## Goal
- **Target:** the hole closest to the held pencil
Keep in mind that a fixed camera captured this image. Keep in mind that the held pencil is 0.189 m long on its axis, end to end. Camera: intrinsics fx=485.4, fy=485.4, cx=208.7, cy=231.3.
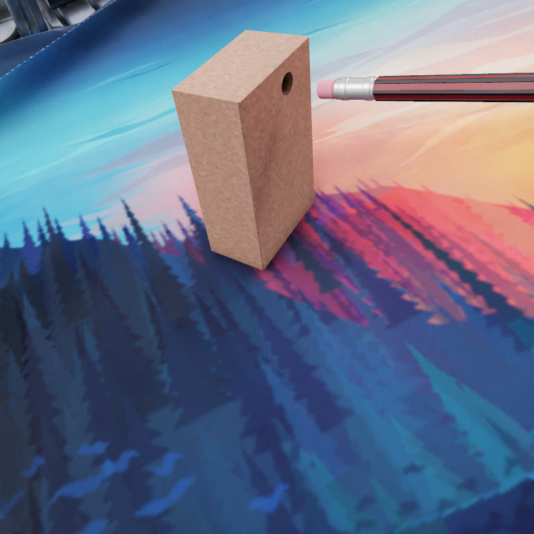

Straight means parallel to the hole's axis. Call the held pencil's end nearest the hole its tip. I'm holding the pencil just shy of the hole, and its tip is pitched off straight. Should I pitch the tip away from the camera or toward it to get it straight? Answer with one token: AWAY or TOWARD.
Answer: TOWARD
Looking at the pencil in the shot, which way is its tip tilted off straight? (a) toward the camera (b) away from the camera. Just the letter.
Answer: b
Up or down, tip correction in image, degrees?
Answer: Up 8.0°
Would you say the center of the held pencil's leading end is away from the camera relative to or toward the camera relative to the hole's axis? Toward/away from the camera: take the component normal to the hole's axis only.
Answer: toward
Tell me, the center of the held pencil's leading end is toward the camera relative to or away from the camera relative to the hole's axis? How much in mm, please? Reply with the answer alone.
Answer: toward, 3 mm
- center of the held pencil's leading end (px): (319, 89)
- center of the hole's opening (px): (287, 83)
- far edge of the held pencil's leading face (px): (324, 89)
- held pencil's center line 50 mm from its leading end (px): (464, 88)
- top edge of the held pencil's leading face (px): (320, 79)
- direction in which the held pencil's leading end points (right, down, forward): [-0.77, -0.17, 0.61]
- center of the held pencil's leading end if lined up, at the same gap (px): (323, 89)
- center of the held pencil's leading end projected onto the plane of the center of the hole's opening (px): (283, 83)
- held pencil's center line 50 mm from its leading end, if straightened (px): (462, 111)
